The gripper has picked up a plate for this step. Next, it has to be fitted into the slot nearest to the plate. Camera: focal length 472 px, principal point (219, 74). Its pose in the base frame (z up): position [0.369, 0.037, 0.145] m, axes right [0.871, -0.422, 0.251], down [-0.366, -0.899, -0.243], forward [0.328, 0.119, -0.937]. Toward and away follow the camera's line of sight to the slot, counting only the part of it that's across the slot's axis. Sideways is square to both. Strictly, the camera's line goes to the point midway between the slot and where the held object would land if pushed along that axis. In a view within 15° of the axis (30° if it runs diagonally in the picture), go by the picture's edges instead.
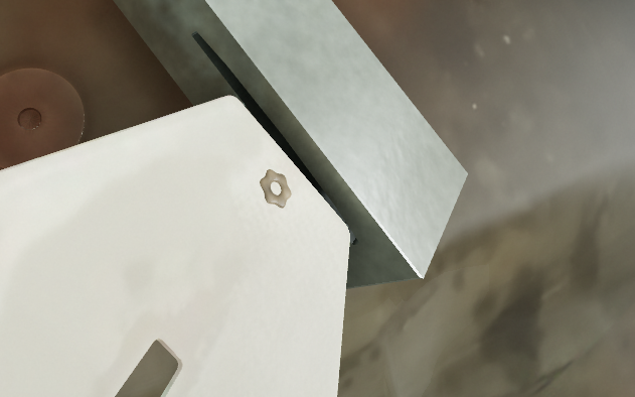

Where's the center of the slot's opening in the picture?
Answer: (276, 136)
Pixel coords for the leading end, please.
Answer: (289, 157)
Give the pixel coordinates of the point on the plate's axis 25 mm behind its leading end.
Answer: (234, 244)
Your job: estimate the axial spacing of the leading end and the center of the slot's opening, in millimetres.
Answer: 4.9
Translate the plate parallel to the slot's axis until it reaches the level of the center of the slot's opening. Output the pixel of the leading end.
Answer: (300, 145)
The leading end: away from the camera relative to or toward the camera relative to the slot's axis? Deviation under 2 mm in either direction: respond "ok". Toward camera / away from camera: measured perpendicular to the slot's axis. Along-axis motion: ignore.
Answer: Toward
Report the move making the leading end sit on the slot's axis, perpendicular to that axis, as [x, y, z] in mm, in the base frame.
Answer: [-2.6, 4.1, -4.0]
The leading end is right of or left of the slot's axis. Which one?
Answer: Right
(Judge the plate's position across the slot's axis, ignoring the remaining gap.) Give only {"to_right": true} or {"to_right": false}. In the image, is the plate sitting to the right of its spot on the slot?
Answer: {"to_right": true}
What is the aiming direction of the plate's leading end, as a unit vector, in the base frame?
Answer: [0.85, 0.32, -0.42]
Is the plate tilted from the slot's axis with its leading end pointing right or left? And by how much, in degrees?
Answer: 7 degrees left
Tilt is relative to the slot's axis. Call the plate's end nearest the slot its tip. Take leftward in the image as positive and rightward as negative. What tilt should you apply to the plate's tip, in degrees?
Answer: -7°
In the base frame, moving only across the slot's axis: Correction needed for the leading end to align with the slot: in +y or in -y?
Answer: +y
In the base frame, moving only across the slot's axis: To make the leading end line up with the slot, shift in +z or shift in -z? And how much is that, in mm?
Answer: 4.0 mm -z
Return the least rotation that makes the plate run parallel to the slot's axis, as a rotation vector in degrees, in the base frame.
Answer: [-2, -4, -6]
